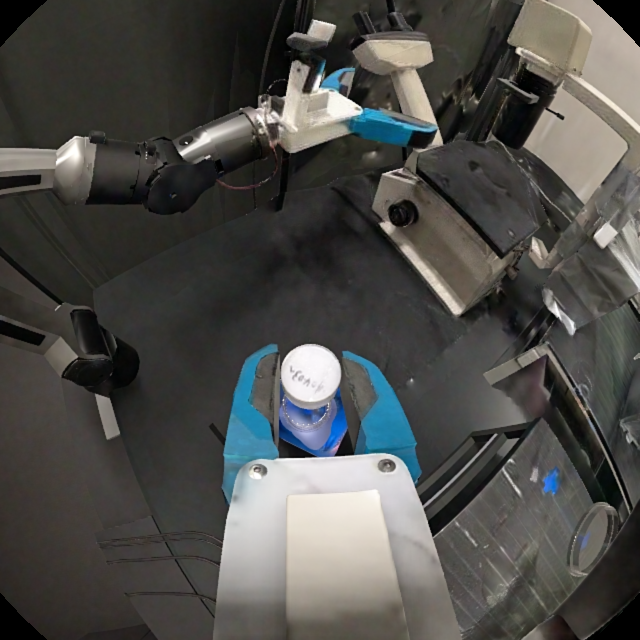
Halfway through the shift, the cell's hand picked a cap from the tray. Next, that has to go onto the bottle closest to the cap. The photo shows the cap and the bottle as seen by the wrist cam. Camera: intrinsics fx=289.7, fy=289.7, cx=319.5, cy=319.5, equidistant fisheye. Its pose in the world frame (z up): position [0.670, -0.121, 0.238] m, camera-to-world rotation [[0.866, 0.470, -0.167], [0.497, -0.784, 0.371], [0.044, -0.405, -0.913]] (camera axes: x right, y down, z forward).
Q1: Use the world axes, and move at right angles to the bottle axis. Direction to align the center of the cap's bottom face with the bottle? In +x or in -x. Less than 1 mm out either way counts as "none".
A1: +x

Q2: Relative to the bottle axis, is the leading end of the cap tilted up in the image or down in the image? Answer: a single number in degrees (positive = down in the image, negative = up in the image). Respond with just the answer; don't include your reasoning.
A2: 1.2

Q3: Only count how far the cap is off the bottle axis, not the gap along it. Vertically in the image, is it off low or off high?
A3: High

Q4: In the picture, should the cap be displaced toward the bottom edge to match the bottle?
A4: Yes

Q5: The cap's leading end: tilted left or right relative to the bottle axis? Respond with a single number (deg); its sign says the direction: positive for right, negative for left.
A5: 0.2

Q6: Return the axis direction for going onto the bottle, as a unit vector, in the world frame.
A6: [0.00, 0.00, -1.00]

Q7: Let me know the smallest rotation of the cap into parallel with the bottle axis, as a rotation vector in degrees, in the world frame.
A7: [1, 1, 0]

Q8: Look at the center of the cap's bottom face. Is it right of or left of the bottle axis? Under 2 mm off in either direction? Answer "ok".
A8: right

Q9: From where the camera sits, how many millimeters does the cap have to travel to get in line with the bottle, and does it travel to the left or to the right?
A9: 3.0 mm, to the left
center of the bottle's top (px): x=305, y=403
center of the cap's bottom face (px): x=310, y=380
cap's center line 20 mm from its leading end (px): x=310, y=373
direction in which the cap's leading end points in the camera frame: [-0.04, 0.42, 0.90]

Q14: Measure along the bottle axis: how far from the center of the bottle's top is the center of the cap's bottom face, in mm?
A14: Can't tell exactly from nearly end-on: probably 0 to 18 mm. A side view would settle it.
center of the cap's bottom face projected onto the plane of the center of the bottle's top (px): x=310, y=382
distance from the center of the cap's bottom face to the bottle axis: 15.6 mm
